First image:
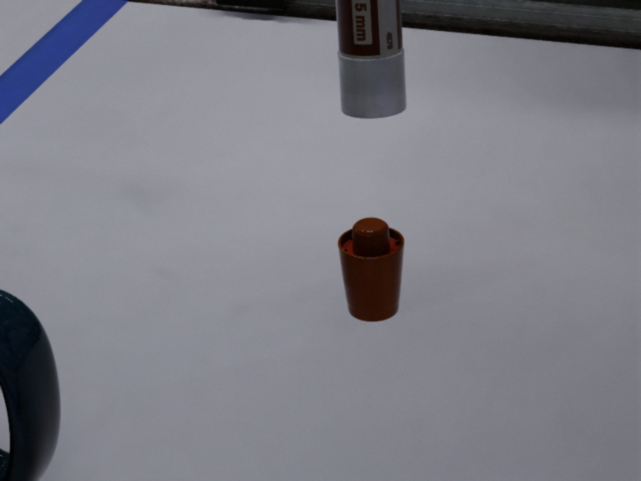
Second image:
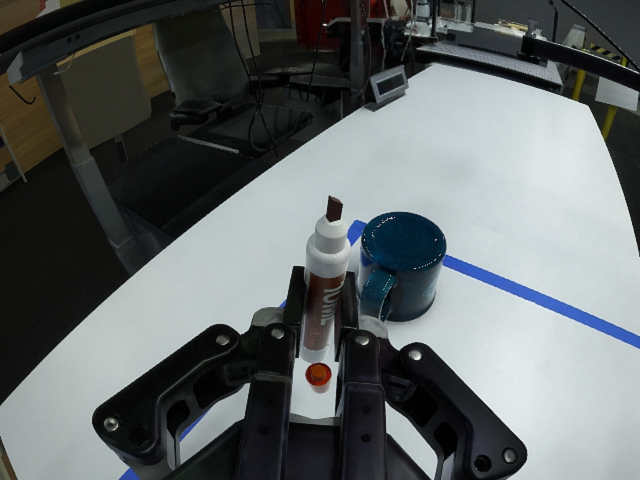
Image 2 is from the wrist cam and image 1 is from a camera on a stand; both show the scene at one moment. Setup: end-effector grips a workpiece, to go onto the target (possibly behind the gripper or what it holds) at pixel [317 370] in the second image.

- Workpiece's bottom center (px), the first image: (373, 108)
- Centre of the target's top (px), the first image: (370, 224)
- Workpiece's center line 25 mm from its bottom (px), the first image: (369, 20)
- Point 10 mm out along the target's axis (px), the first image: (369, 193)
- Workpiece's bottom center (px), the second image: (312, 350)
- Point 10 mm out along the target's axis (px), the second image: (316, 365)
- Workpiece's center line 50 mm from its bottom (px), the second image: (320, 304)
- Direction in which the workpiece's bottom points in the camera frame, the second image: [-0.09, 0.71, 0.70]
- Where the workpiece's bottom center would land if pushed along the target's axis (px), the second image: (317, 373)
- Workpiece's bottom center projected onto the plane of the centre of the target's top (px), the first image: (377, 223)

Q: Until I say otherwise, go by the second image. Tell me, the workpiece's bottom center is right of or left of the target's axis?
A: Left

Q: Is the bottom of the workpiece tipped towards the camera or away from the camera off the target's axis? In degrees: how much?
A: Away, 2.8°

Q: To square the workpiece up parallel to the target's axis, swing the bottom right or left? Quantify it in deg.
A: Right, 8.4°

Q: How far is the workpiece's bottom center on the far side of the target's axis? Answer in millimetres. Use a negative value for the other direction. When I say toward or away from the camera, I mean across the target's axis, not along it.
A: -2

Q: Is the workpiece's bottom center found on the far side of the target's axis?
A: No
